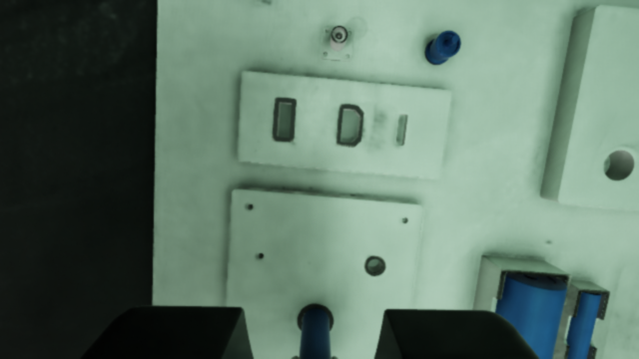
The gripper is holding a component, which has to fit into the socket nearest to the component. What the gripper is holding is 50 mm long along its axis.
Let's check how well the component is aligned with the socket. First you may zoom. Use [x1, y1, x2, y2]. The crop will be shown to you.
[280, 259, 380, 359]
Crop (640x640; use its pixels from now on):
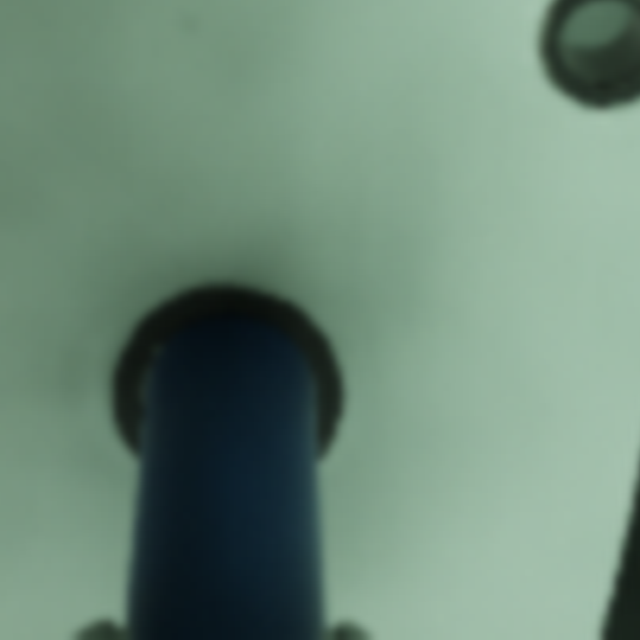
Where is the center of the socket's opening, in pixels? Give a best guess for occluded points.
(228,396)
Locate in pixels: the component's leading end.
(230,388)
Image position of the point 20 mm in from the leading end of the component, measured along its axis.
(227,533)
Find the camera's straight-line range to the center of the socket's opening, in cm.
19.9 cm
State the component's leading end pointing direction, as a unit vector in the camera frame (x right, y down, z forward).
[0.00, -0.13, 0.99]
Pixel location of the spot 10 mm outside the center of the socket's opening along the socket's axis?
(227,464)
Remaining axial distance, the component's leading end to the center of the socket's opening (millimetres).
1.7 mm
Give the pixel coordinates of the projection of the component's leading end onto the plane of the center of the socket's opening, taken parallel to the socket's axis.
(230,377)
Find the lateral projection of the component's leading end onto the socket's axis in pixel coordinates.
(228,407)
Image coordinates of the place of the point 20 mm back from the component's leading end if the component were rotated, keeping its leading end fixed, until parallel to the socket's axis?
(228,533)
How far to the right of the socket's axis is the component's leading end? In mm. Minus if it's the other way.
0.2
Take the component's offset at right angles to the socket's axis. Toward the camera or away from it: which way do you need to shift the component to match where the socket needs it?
Away
